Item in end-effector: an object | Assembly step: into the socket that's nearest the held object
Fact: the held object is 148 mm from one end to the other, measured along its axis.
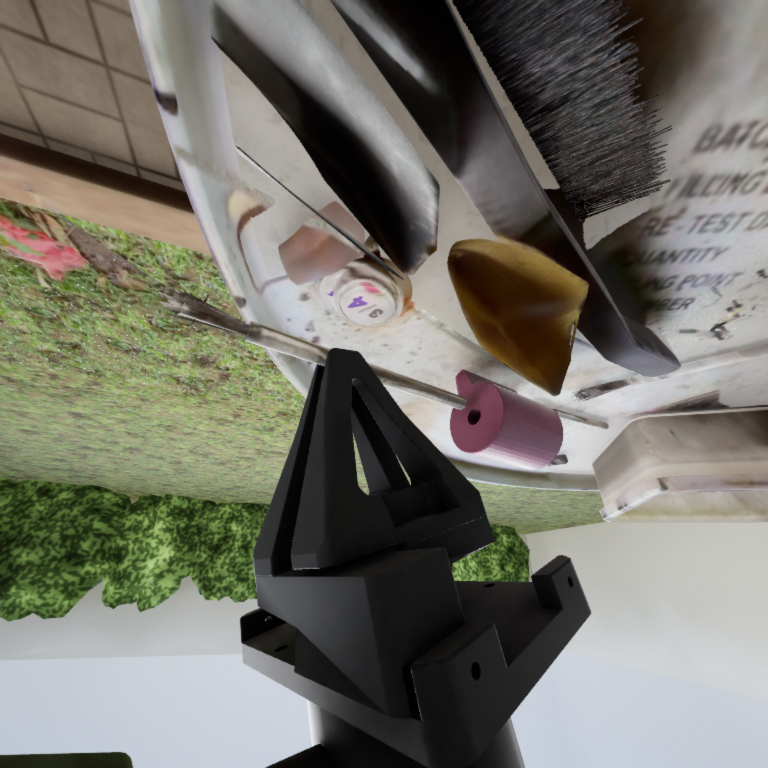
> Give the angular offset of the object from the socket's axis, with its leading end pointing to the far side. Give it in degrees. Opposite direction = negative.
11

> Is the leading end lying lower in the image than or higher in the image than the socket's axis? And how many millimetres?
5 mm higher

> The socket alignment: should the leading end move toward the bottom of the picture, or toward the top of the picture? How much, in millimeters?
5 mm down

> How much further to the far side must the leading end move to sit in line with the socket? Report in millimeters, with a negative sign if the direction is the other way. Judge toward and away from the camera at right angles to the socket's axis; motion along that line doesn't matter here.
-8

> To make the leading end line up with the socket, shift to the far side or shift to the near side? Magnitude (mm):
8 mm to the near side

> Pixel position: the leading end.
(463, 403)

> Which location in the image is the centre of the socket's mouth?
(474, 416)

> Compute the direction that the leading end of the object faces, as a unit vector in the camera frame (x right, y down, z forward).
[0.77, 0.27, 0.58]

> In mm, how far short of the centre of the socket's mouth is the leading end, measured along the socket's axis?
3 mm

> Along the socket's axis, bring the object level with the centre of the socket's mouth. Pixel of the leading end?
(467, 405)

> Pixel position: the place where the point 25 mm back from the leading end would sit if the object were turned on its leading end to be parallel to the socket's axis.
(428, 391)
